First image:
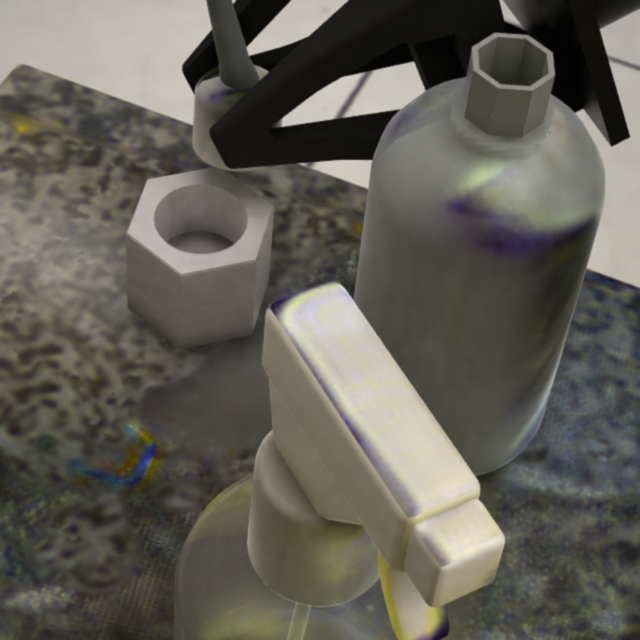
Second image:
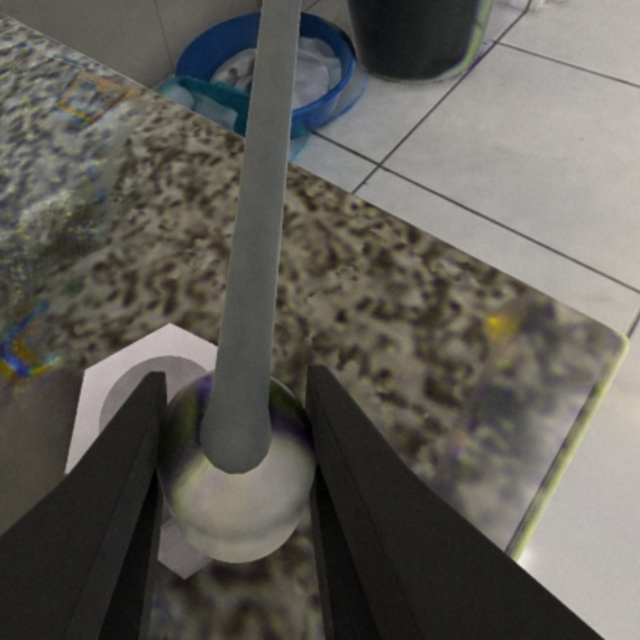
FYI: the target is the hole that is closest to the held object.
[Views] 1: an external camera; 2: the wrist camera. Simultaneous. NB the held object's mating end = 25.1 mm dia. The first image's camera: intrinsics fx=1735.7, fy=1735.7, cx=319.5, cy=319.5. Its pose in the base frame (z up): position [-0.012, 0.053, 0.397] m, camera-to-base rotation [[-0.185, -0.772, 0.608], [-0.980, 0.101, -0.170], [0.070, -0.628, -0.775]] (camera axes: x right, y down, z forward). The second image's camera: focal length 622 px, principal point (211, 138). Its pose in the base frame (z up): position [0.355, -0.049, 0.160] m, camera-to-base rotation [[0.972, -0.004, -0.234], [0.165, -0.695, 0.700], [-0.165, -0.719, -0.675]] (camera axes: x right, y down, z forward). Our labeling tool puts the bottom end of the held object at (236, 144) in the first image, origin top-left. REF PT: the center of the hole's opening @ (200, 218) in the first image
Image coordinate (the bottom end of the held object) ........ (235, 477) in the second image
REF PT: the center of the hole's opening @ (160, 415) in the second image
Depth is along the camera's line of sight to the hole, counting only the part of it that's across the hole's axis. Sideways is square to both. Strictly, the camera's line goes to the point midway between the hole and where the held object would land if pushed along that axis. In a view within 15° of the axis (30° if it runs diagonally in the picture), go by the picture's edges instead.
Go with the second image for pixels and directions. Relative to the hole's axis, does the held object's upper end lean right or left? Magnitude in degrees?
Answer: Right, 5 degrees

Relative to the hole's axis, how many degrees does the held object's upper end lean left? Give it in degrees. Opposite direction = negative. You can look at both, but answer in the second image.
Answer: -5

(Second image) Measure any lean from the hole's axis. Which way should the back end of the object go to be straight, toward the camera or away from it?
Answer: Away from the camera, by 8°.

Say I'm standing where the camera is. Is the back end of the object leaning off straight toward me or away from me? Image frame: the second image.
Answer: Toward

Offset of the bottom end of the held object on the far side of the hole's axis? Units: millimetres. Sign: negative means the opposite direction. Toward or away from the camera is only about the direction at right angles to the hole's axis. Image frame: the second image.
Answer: -21.5

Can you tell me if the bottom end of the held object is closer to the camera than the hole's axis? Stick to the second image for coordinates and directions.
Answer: Yes

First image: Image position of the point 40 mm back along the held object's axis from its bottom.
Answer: (245, 25)

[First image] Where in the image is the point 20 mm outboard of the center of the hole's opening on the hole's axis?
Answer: (202, 169)

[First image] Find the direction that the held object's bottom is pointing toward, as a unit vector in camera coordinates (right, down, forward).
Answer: [-0.09, 0.74, 0.66]

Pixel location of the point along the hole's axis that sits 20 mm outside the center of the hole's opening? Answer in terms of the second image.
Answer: (136, 370)

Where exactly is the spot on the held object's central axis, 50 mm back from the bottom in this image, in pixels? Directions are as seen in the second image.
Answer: (236, 361)

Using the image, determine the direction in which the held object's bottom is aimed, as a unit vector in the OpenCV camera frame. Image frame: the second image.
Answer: [0.03, 0.67, 0.74]

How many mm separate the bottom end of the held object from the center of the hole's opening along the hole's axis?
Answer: 9.0 mm

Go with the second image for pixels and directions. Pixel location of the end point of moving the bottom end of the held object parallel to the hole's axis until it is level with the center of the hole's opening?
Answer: (242, 494)

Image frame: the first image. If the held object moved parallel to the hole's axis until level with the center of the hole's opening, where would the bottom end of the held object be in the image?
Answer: (235, 166)

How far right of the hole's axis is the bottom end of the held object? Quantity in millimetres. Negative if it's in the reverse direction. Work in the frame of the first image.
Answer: 9.3
